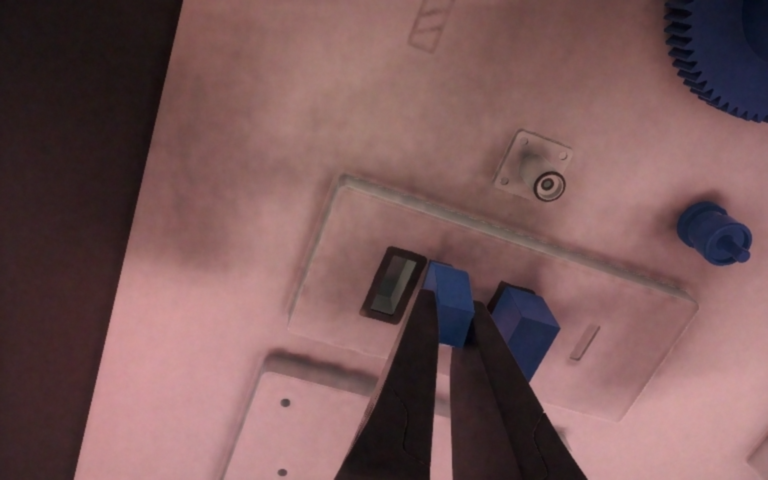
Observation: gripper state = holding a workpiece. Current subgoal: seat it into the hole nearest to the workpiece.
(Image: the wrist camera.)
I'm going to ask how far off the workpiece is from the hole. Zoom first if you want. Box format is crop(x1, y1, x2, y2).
crop(370, 230, 550, 410)
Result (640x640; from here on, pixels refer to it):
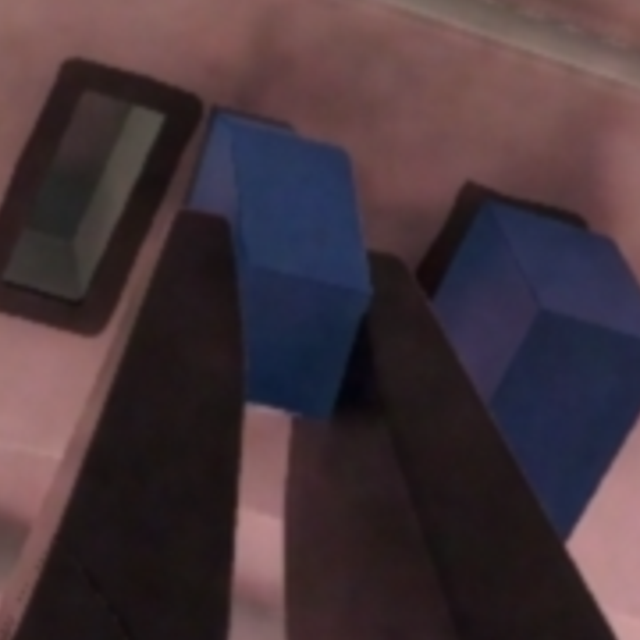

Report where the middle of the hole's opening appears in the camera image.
[82, 201]

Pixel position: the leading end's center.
[218, 220]

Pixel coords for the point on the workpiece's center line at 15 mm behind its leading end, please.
[257, 287]

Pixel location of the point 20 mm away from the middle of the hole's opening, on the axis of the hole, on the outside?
[102, 338]

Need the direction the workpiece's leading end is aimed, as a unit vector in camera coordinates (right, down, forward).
[-0.11, -0.24, 0.96]

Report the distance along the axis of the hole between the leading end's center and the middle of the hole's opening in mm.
4.3 mm

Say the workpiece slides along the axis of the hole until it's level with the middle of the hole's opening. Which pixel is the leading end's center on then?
[211, 193]

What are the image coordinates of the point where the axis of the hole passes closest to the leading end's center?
[86, 228]

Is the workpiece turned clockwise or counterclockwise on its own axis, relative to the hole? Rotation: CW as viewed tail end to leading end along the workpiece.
counterclockwise

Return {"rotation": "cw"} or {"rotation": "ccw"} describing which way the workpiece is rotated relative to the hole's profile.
{"rotation": "ccw"}

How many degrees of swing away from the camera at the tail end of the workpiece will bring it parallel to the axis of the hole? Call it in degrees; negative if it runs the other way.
+11

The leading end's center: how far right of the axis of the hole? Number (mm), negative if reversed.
+10.5

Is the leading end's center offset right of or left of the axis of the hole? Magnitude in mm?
10.5 mm right

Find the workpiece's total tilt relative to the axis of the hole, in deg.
12
